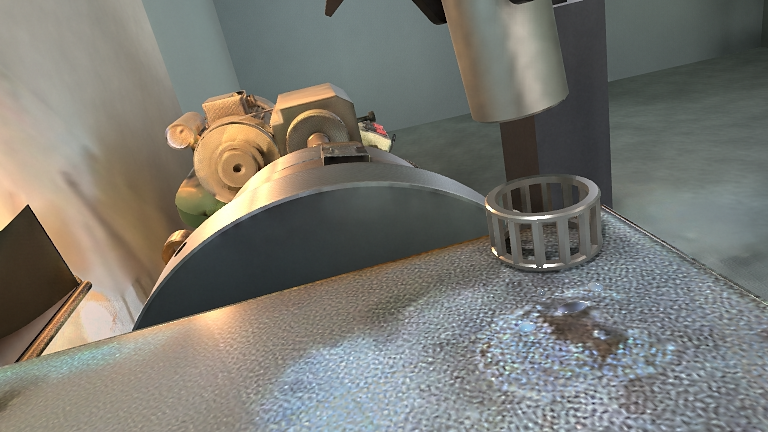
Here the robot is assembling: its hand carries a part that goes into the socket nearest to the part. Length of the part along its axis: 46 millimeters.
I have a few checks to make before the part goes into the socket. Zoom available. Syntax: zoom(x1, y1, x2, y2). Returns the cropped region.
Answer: zoom(360, 0, 690, 330)
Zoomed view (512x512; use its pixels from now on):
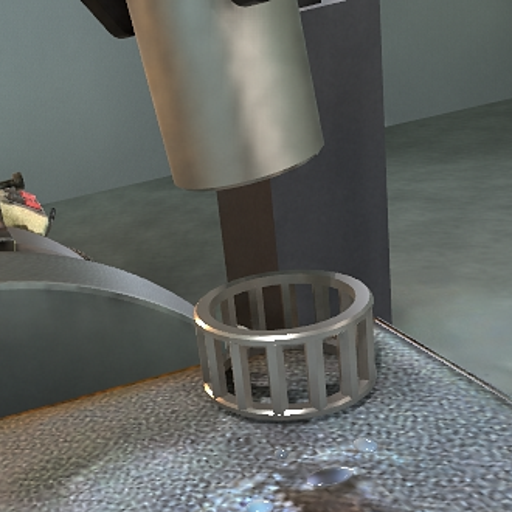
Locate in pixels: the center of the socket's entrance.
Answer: (279, 300)
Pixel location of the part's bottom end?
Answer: (247, 165)
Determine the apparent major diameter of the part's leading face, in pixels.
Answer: 155 px
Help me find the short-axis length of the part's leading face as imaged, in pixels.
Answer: 36 px
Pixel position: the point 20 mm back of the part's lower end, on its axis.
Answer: (213, 13)
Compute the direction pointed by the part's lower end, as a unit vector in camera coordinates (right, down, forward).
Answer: [0.31, 0.88, 0.36]
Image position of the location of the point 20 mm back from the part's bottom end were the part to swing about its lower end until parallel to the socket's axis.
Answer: (230, 8)
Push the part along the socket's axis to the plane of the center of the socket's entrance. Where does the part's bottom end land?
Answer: (262, 304)
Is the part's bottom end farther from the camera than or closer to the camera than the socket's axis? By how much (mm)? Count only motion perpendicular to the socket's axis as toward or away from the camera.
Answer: closer, 1 mm
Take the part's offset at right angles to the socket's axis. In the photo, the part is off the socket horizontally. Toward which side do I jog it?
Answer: The right side
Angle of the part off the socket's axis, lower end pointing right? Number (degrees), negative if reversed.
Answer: 6
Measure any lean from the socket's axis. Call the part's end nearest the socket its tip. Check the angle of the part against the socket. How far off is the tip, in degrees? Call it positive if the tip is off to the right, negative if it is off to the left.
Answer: +6°
